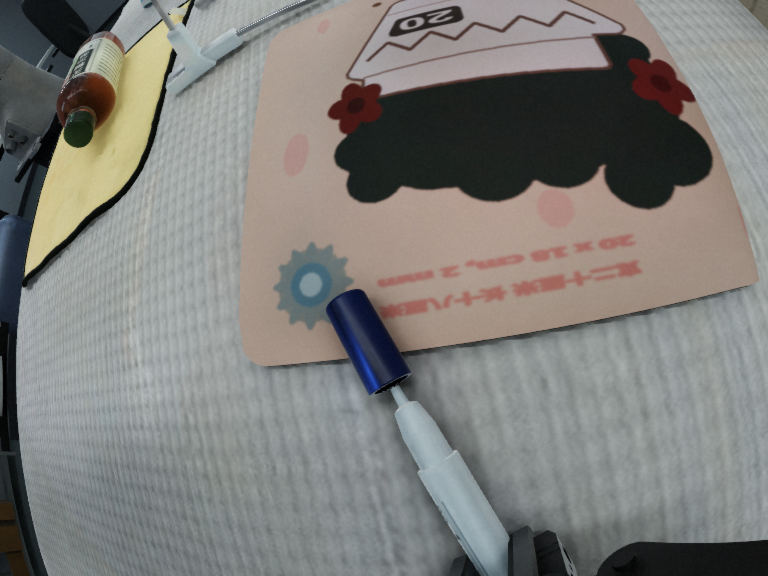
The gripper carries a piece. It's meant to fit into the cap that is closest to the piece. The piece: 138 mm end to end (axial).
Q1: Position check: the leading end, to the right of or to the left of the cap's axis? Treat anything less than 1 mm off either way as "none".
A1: none
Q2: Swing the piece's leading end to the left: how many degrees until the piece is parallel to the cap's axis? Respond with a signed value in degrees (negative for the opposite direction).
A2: 0.2
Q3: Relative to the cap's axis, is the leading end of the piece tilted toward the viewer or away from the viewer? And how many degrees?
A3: 0.5 deg away
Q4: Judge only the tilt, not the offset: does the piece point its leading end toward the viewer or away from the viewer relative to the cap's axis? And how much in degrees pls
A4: 0.5 deg away
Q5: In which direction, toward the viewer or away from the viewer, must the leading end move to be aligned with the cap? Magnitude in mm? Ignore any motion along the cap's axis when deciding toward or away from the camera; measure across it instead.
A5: Can't tell exactly from this view: somewhere between 4 mm toward and 8 mm away. A closer look or another angle would help.
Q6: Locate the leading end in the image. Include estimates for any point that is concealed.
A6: x=394, y=387
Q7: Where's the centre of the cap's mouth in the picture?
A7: x=391, y=384
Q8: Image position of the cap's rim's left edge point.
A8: x=374, y=394
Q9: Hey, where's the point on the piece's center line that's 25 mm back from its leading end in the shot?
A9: x=434, y=457
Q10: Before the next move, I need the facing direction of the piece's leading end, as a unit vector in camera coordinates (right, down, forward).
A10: [-0.48, -0.80, 0.36]
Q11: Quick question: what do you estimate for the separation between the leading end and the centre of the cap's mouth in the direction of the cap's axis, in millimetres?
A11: 1
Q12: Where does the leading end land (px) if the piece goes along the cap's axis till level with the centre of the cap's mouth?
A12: x=392, y=384
